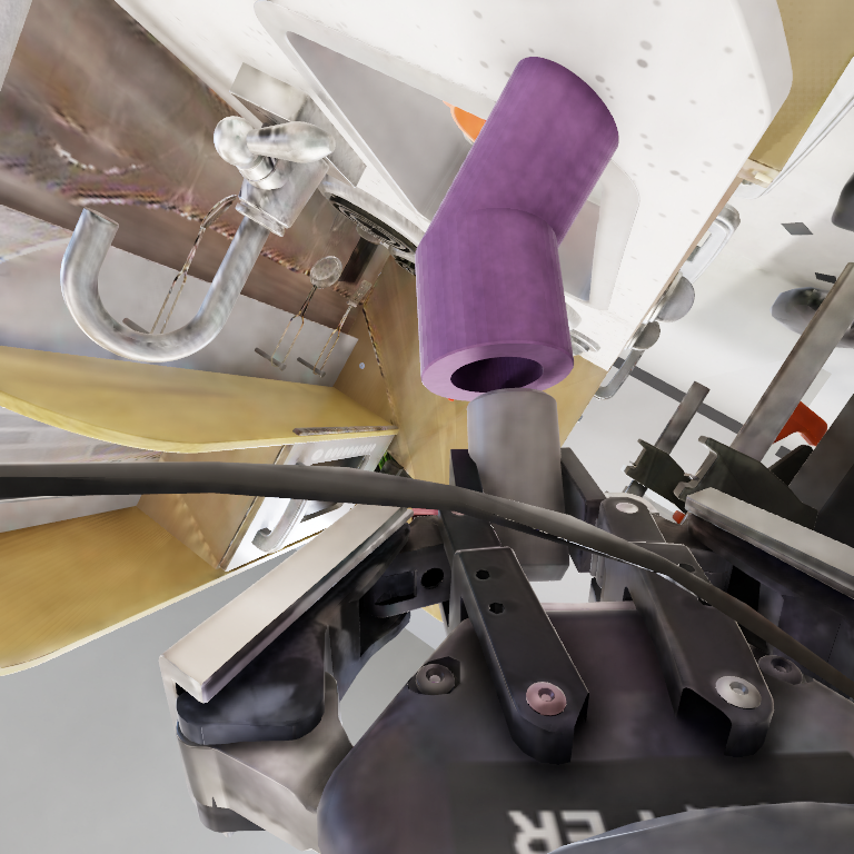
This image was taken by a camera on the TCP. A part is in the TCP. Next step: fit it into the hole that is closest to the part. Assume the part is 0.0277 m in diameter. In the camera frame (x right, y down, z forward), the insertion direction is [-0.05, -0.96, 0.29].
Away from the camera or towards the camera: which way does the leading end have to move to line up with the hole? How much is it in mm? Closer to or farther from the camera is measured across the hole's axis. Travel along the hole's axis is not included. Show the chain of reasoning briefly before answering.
Leading end at (510, 400), hole at (496, 376)
Gap along the axis ≈ 6.7 mm
Pushed straight in, it lands at (508, 380)
Its miss has a component of 5.6 px away from the camera
Scale that way ≈ 1.17 px/mm
Offset = 5.6 / 1.17 = 4.8 mm
Answer: Towards, 4.8 mm
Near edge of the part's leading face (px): (509, 386)
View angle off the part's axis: 72 degrees
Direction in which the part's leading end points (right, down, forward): [-0.01, -0.96, 0.26]
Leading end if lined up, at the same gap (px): (498, 396)
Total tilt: 3 degrees
